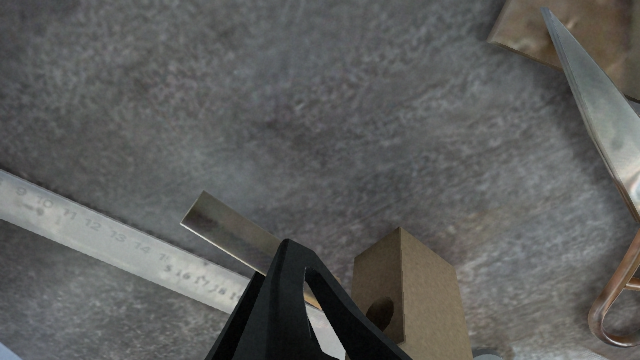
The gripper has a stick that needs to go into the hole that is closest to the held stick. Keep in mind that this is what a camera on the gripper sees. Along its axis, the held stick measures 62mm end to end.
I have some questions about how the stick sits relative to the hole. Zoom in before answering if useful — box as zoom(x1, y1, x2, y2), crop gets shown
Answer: zoom(190, 120, 430, 360)
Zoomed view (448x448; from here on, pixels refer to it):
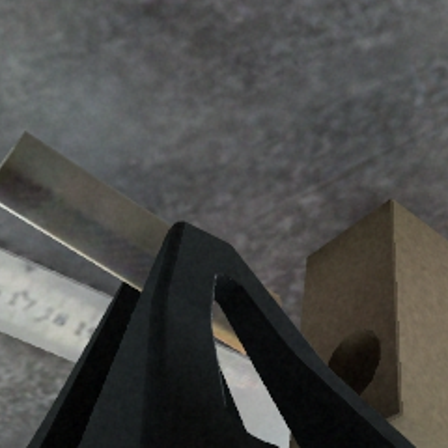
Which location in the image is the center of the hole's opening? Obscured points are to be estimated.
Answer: (351, 365)
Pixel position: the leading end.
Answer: (260, 324)
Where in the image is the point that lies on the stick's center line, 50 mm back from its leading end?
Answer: (58, 198)
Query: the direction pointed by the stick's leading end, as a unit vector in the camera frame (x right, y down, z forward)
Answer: [0.78, 0.57, 0.27]
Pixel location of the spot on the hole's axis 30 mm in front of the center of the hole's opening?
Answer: (238, 292)
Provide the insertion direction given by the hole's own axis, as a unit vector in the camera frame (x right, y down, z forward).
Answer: [0.77, 0.58, 0.27]
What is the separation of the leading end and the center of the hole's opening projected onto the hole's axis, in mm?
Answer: 17.8 mm
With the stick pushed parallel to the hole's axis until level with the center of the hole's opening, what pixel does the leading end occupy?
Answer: (323, 364)
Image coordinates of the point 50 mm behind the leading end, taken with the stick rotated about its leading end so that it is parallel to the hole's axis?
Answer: (59, 195)
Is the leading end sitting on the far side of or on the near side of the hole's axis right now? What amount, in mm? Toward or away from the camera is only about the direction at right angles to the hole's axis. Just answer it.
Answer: Far side, 9.2 mm
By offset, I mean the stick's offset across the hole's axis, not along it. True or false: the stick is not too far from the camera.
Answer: False
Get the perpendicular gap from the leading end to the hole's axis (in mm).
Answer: 9.7 mm
